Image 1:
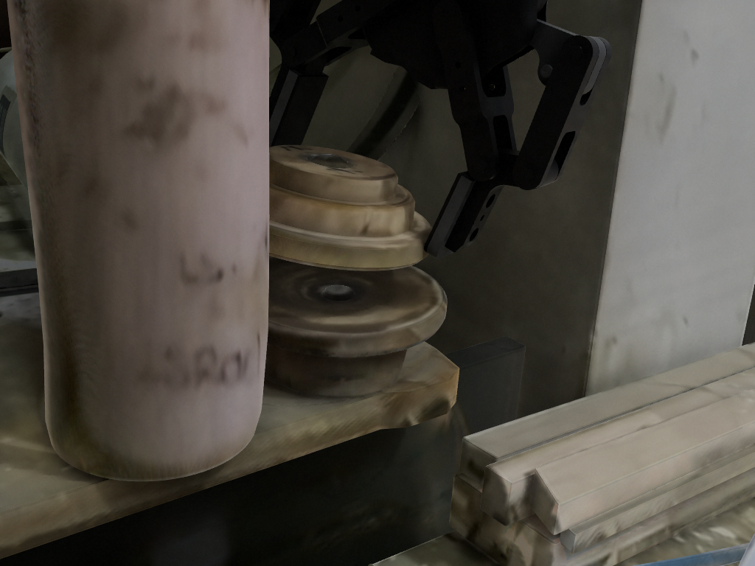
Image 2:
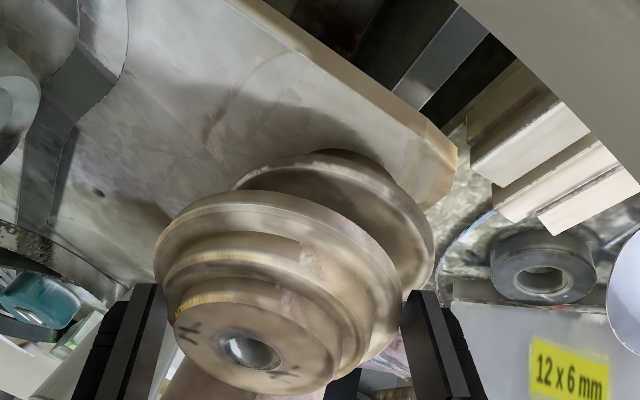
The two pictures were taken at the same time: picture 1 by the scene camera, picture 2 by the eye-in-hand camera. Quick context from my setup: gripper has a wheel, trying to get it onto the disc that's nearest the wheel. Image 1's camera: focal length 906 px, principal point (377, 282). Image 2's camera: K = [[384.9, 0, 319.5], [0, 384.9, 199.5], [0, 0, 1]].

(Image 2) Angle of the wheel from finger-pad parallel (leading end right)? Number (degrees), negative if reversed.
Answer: 15
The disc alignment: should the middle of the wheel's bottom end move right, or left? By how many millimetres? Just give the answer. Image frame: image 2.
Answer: 11.5 mm right
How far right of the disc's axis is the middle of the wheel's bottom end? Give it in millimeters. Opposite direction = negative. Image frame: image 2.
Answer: -11.5
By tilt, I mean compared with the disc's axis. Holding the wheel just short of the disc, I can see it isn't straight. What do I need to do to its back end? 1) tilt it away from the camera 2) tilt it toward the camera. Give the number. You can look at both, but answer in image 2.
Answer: 1
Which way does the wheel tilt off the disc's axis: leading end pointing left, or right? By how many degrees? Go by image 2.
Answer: 3° left
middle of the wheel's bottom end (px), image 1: (320, 233)
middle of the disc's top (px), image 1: (339, 287)
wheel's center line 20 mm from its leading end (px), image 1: (327, 188)
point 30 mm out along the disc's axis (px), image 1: (342, 222)
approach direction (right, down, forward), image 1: [-0.06, 0.93, 0.37]
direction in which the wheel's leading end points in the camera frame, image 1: [-0.17, 0.93, 0.32]
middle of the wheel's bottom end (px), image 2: (280, 283)
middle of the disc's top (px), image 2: (322, 251)
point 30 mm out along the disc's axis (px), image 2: (301, 309)
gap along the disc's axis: 22.3 mm
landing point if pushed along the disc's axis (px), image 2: (297, 242)
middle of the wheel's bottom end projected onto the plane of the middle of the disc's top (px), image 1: (318, 280)
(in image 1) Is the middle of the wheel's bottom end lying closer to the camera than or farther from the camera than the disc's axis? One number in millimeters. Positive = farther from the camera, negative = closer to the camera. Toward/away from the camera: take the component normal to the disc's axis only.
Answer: 7.0
